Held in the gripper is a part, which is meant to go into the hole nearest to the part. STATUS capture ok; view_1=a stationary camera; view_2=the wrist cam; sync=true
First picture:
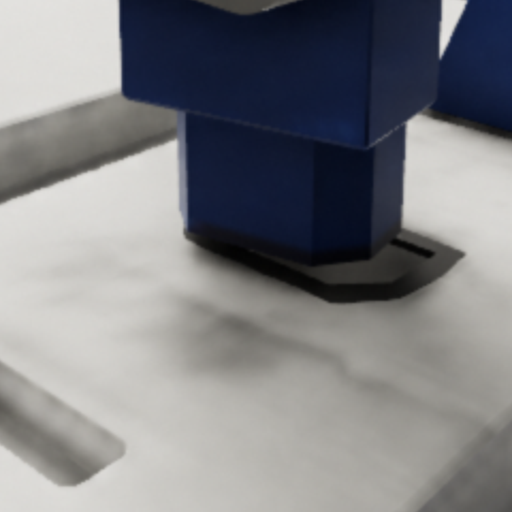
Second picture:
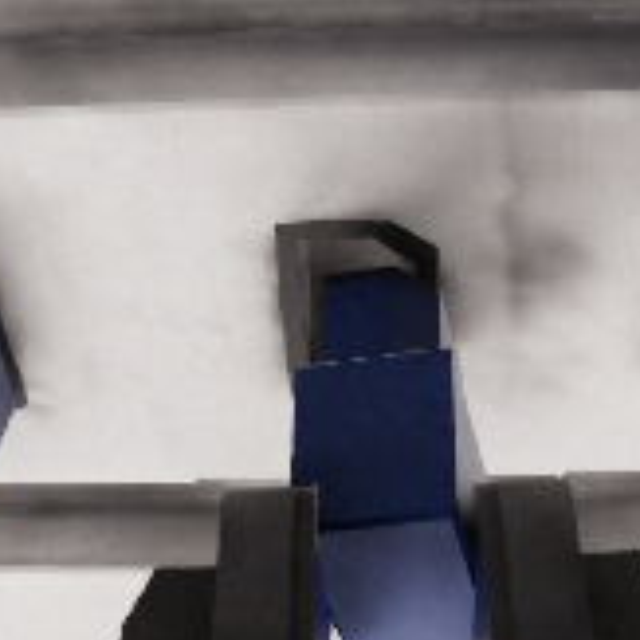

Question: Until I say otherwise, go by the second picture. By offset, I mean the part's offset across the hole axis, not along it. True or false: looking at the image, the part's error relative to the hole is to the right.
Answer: True
